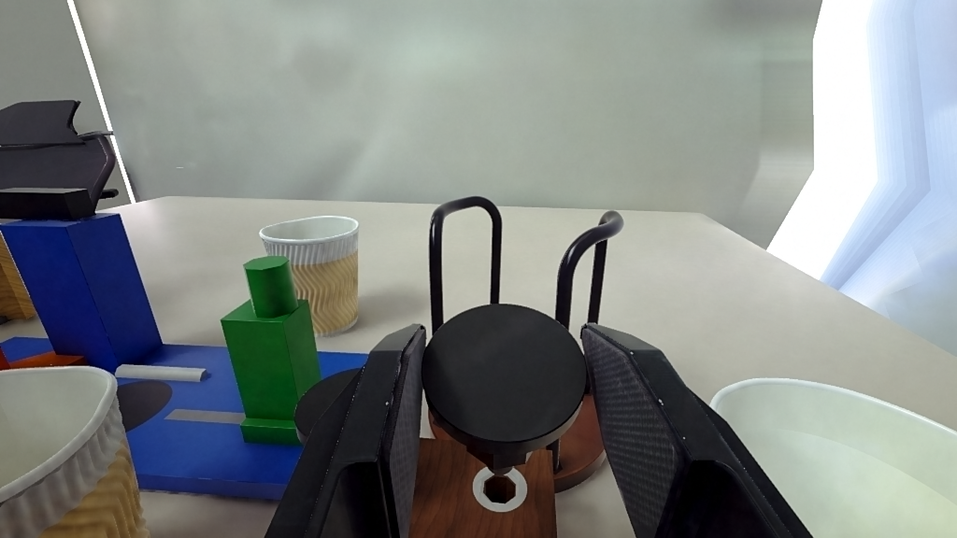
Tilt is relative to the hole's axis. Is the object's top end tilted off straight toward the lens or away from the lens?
Toward the lens, 20 degrees.
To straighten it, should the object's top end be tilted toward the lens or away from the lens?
Away from the lens, 20 degrees.
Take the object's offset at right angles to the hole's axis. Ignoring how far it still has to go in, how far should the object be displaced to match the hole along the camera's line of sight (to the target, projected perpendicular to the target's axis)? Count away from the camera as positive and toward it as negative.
+6.1 mm
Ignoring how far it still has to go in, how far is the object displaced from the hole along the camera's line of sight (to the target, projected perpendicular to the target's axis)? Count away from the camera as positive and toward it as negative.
-6.1 mm
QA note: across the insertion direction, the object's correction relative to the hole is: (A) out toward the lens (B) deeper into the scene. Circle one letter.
B
